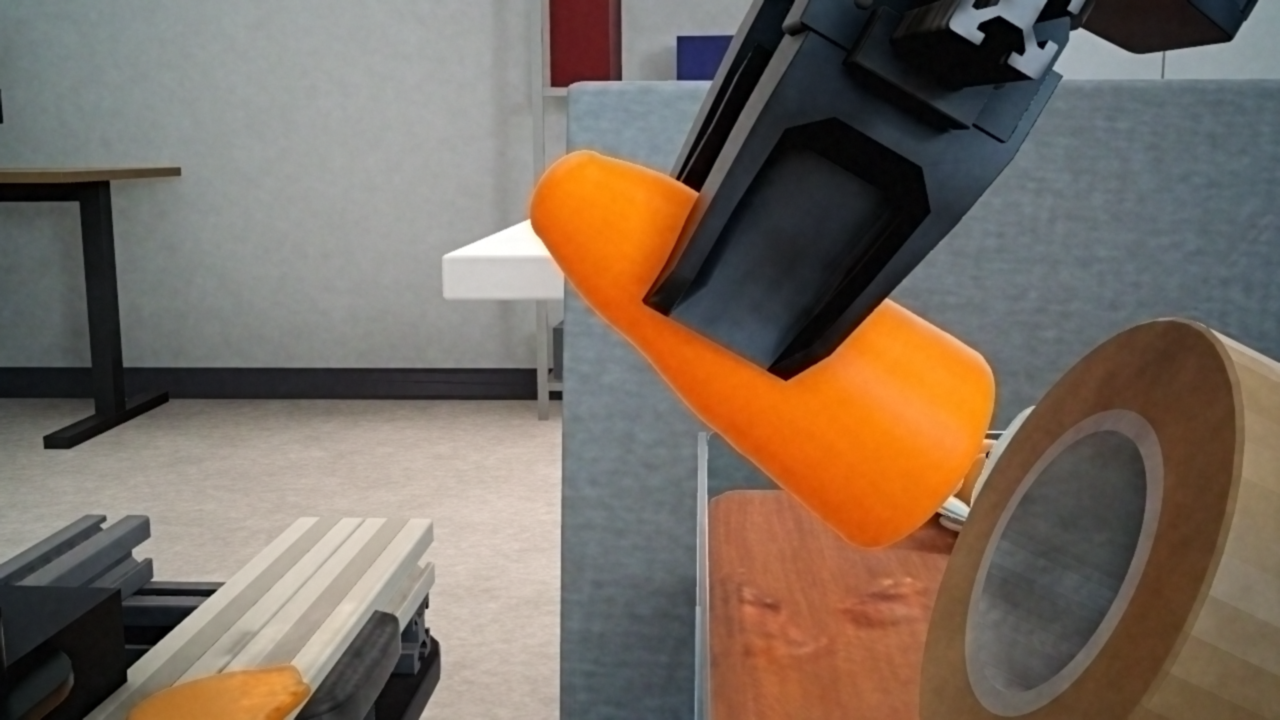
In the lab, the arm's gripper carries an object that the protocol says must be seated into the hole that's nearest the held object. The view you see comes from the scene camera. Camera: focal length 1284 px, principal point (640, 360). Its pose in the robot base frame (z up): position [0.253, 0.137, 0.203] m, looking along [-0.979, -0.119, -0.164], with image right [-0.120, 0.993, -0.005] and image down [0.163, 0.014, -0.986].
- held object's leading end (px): (918, 450)
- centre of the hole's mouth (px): (1055, 556)
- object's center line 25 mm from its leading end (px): (771, 355)
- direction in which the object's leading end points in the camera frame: [0.82, 0.51, 0.26]
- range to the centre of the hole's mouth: 17.7 cm
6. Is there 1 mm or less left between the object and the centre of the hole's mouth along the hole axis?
no
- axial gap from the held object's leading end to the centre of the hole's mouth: 20.1 mm
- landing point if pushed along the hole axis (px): (1048, 512)
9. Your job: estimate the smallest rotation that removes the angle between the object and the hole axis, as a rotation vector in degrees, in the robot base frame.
[8, -3, -8]
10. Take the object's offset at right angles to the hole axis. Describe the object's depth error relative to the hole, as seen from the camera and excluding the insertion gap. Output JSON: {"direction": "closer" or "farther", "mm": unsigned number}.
{"direction": "farther", "mm": 7.8}
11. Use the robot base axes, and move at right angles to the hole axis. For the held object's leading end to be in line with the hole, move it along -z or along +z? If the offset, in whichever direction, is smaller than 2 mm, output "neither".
-z
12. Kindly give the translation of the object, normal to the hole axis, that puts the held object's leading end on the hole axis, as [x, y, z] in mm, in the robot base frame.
[8.5, -0.5, -3.5]
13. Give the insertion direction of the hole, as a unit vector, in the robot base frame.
[-0.13, 0.89, -0.44]
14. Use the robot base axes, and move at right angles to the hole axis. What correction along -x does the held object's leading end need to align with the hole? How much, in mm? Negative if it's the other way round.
-8.5
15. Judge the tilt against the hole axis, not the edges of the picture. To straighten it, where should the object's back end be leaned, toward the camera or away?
It should be leaned away from the camera.
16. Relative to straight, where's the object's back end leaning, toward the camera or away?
It's leaning toward the camera.
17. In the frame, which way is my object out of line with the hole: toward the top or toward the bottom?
top
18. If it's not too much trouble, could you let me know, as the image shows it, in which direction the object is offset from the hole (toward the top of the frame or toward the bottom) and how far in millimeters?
Toward the top of the frame, 4.9 mm
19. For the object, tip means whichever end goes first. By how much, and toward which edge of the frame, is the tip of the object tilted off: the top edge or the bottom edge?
7° toward the bottom edge
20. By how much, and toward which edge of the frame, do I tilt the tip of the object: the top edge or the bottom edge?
7° toward the top edge
